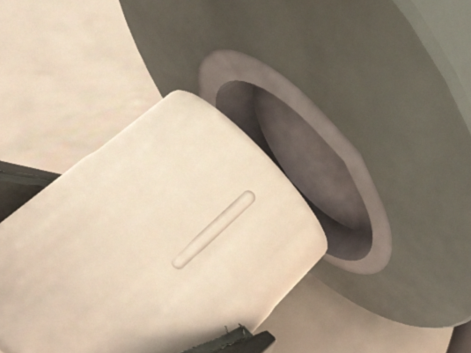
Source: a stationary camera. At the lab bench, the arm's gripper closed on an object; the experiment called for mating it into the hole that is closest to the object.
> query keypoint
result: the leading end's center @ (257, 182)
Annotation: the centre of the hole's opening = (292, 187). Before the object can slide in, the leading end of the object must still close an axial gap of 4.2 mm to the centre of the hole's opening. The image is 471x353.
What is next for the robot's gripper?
Swing the object's rear end 3° up in the image and 7° toward the camera, pivoting on its leading end. Move the object 5.3 mm down in the image and 3.3 mm toward the camera. Then guide it straight in.
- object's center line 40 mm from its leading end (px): (105, 324)
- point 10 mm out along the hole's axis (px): (259, 216)
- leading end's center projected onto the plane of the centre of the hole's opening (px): (271, 171)
